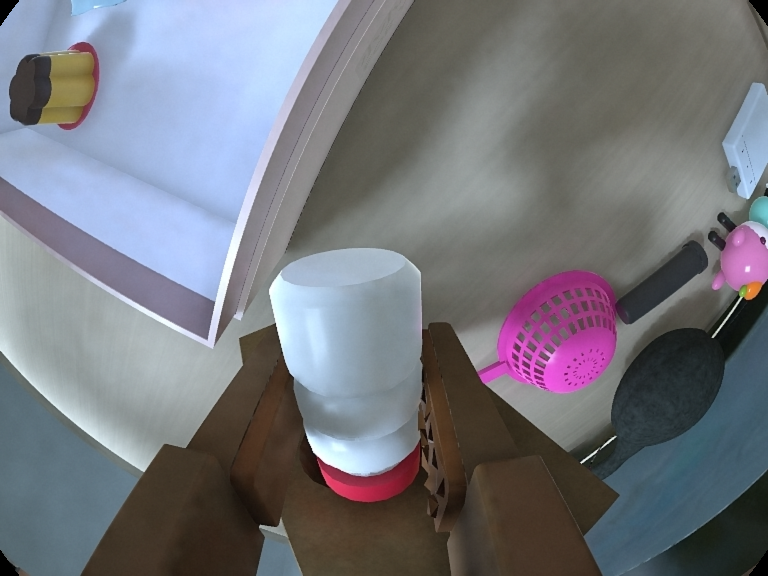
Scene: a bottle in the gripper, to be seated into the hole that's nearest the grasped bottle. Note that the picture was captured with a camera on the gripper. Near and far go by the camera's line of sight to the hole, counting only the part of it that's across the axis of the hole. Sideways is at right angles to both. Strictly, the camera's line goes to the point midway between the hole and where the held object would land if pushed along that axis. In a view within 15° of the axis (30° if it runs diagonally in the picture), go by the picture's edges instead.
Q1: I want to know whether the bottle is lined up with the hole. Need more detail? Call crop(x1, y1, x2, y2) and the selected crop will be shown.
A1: crop(80, 176, 480, 576)
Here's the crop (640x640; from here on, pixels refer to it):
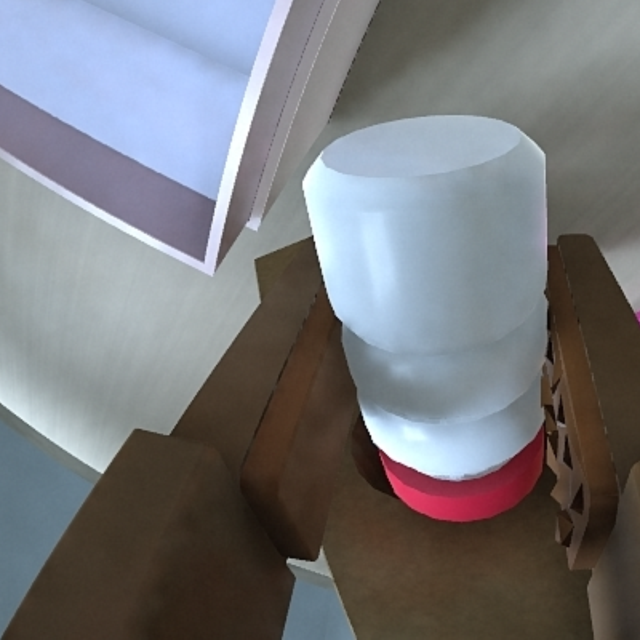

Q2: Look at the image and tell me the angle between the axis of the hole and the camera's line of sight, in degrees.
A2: 37

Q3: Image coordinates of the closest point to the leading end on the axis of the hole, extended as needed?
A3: [419, 415]

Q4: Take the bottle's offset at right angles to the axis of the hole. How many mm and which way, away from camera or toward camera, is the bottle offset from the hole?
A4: 10.5 mm toward the camera.

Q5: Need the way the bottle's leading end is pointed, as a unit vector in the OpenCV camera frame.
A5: [0.07, 0.93, 0.36]

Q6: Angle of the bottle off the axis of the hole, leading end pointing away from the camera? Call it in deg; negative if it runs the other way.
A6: -4

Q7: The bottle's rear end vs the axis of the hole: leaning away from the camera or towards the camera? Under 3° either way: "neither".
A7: away

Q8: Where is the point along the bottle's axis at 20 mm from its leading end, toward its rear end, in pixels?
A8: [447, 351]

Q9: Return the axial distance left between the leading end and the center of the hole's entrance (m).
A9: 0.0042

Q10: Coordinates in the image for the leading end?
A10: [464, 460]

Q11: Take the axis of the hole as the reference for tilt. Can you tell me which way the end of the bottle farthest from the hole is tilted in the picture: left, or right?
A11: Right

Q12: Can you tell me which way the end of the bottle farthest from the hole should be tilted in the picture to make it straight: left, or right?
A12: Left

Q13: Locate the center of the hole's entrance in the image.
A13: [426, 430]

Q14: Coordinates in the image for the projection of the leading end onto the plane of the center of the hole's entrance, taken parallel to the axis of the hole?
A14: [471, 475]

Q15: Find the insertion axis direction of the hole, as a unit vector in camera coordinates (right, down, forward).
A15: [0.17, 0.86, 0.47]

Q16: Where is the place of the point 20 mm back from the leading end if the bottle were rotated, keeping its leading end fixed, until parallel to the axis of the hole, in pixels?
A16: [426, 369]
